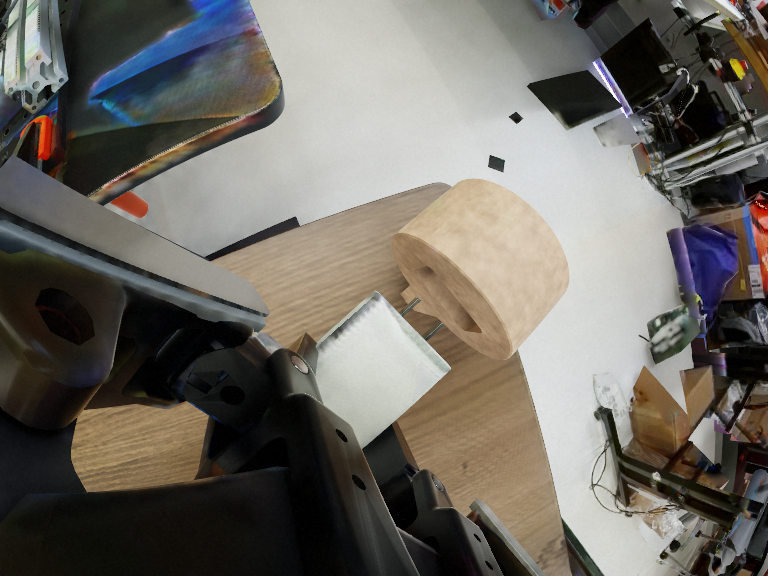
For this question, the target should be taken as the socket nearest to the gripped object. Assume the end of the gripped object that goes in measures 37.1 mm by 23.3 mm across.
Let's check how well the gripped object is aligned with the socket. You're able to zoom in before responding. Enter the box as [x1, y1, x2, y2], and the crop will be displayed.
[230, 100, 540, 410]
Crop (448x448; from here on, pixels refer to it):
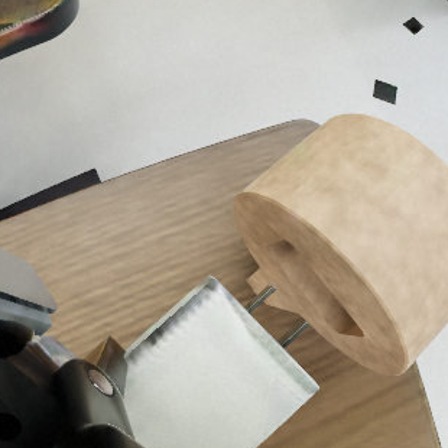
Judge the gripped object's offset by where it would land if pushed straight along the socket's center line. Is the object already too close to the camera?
Yes
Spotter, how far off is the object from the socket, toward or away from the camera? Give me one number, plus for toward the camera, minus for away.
+25.4 mm
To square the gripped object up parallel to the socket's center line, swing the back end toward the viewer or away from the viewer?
toward
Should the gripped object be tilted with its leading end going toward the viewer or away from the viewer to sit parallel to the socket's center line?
away
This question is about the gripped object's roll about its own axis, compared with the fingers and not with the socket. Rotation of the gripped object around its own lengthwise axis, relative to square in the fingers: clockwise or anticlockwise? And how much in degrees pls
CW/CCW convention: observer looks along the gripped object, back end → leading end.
anticlockwise, 7 degrees
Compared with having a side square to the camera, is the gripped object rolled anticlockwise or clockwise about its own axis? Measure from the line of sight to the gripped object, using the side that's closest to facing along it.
clockwise
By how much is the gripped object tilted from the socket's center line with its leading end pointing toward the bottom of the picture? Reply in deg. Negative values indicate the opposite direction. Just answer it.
0
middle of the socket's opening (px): (313, 290)
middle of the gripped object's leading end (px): (289, 304)
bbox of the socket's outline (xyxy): [264, 238, 368, 338]
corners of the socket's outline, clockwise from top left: (264, 247), (286, 238), (368, 338), (335, 333)
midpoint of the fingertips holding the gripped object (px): (145, 426)
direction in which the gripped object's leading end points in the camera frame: [0.74, -0.67, 0.07]
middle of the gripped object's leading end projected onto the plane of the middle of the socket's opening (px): (329, 266)
